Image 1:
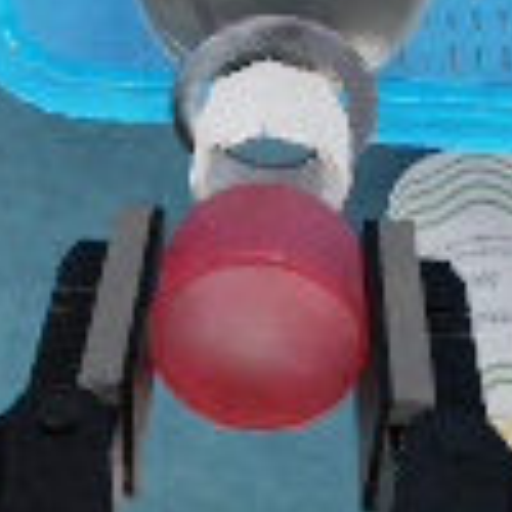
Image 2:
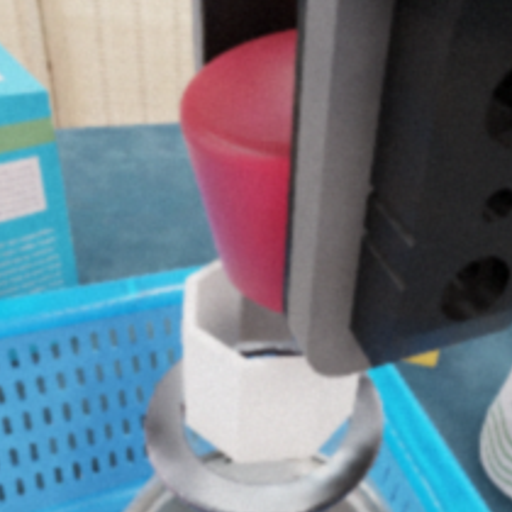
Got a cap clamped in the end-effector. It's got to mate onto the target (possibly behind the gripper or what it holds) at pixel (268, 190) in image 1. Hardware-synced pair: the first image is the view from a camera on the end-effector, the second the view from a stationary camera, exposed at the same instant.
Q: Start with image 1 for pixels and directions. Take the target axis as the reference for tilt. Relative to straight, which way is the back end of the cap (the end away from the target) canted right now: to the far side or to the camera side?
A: Camera side
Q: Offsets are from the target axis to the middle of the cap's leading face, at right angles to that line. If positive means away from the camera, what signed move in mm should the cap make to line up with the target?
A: -7 mm
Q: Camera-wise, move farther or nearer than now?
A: Nearer
